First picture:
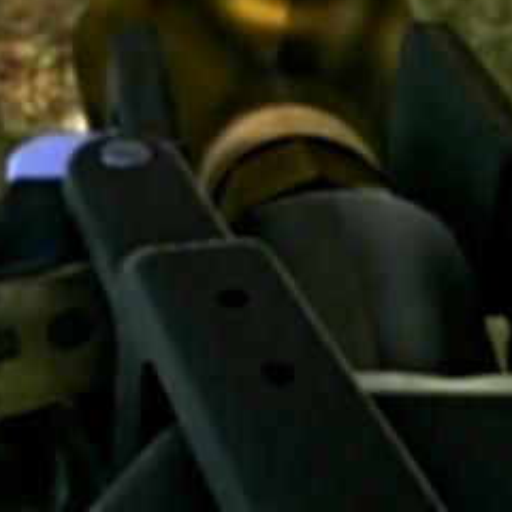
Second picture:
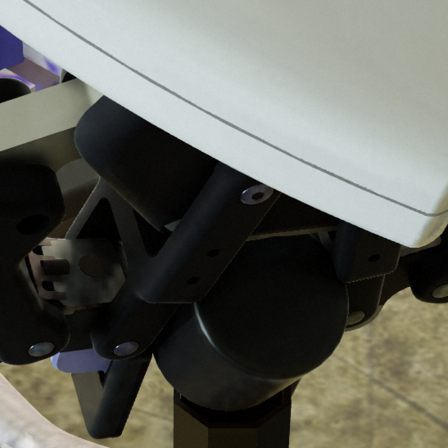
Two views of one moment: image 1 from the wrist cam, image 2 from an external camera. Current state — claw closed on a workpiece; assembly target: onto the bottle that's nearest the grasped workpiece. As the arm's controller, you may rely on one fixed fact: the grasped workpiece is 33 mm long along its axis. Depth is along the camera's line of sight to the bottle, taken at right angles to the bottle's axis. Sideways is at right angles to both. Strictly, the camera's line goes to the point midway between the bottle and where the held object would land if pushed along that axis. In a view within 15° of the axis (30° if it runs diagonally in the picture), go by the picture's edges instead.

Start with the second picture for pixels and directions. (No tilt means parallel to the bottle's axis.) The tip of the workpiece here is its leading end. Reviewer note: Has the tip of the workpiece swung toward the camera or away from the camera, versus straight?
The tip has swung 31° away from the camera.

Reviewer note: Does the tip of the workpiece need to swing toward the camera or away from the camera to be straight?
The tip needs to swing 31° toward the camera.

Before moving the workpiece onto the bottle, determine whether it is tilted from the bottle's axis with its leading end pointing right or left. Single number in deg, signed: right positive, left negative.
-17

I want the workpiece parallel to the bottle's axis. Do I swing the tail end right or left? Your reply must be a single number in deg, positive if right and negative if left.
-17

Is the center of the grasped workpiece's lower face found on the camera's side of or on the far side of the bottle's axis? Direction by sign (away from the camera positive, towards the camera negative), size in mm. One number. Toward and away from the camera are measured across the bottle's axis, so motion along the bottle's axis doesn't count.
2.9

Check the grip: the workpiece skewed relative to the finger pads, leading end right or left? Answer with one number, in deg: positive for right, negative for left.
0

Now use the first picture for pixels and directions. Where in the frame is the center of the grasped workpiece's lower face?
[322, 276]

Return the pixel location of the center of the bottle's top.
[322, 280]

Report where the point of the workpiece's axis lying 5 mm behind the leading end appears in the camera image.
[330, 313]

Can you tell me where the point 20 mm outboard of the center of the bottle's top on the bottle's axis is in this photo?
[343, 336]

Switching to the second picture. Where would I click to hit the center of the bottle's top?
[232, 385]

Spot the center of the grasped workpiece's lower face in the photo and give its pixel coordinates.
[221, 337]

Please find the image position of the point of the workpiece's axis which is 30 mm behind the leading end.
[268, 300]

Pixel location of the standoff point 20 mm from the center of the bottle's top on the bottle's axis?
[234, 314]

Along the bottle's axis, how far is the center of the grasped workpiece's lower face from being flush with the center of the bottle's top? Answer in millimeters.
10.8 mm

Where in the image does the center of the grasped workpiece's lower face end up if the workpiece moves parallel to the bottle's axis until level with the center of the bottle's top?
[220, 375]

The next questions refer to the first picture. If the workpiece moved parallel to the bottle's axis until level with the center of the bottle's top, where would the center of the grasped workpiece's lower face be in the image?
[312, 250]
